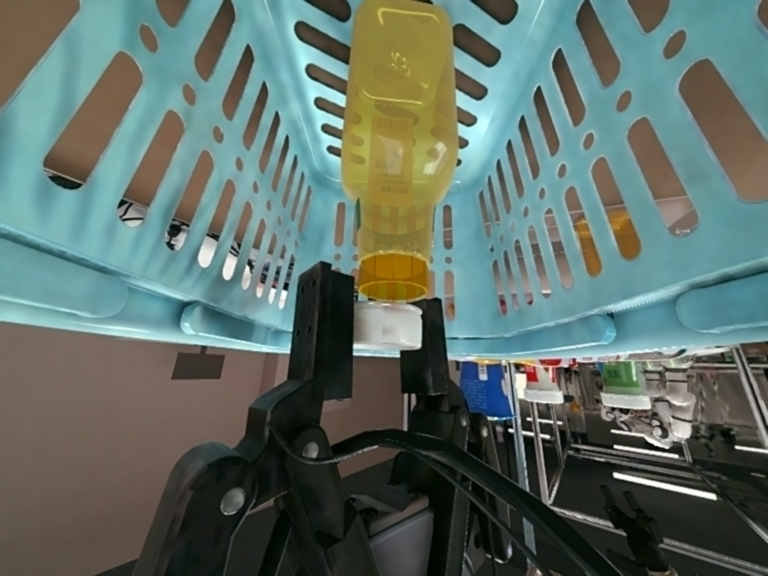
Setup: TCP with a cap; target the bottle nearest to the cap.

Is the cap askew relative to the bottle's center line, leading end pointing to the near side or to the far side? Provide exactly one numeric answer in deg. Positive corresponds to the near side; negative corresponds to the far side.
1
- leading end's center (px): (379, 310)
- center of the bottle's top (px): (392, 292)
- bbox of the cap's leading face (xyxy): [337, 300, 421, 317]
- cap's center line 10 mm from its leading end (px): (378, 331)
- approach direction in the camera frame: [0.04, -0.95, 0.30]
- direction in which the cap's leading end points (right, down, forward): [0.03, -0.96, 0.29]
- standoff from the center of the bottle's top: 8.3 mm
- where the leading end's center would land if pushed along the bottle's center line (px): (380, 293)
